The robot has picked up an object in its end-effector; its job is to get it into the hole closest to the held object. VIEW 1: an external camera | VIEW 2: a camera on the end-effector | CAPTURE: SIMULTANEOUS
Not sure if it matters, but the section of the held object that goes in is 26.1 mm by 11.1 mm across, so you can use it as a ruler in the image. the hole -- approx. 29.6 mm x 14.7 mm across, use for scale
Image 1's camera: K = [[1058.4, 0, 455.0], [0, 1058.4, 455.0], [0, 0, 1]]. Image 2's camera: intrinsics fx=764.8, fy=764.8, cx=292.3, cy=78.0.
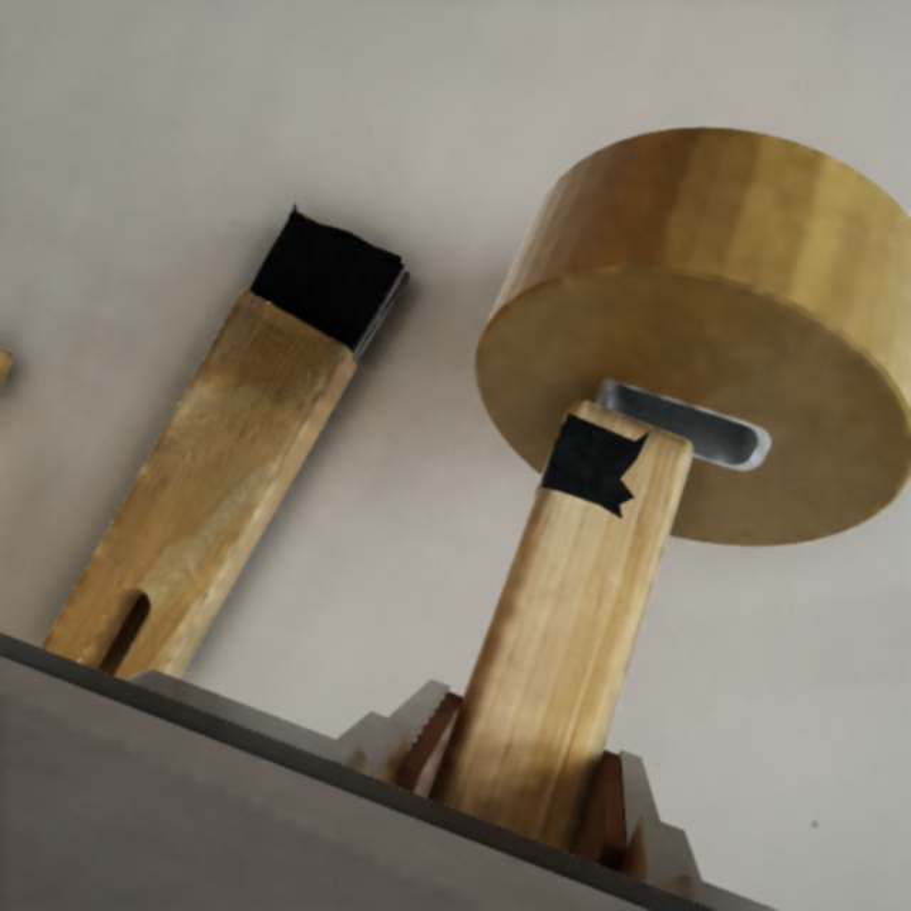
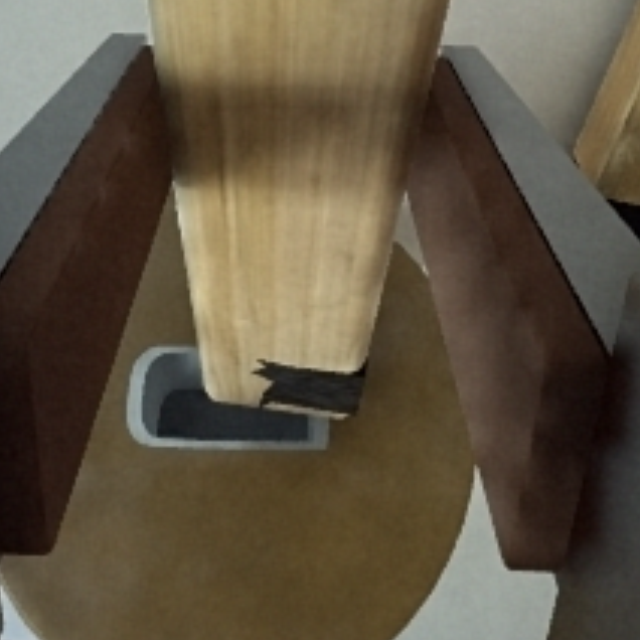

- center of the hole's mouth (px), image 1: [679, 427]
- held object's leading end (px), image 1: [630, 427]
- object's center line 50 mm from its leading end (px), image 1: [553, 662]
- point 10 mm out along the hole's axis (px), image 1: [667, 468]
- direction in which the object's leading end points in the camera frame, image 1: [0.34, -0.85, 0.40]
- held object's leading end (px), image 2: [281, 382]
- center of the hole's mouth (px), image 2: [228, 394]
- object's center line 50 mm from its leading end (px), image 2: [287, 225]
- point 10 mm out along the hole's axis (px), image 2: [226, 378]
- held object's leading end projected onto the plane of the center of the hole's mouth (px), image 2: [281, 386]
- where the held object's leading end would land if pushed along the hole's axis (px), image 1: [634, 417]
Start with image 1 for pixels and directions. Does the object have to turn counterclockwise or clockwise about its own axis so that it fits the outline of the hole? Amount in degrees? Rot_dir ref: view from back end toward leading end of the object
counterclockwise, 7°
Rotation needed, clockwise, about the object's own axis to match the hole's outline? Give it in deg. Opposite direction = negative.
-7
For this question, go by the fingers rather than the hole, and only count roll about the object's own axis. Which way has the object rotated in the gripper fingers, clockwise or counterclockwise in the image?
Clockwise
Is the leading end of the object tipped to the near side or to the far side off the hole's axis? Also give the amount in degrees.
near side, 6°
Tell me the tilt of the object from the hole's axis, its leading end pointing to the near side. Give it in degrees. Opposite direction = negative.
6
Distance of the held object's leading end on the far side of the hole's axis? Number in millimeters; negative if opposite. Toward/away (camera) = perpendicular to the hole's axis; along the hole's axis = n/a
1.2
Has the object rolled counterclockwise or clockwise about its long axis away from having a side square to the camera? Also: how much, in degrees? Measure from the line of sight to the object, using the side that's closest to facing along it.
clockwise, 7°
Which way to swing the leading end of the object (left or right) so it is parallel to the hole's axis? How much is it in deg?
0°
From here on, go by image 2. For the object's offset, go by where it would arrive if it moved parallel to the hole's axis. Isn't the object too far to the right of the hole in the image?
Yes
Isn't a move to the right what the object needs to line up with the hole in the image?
No
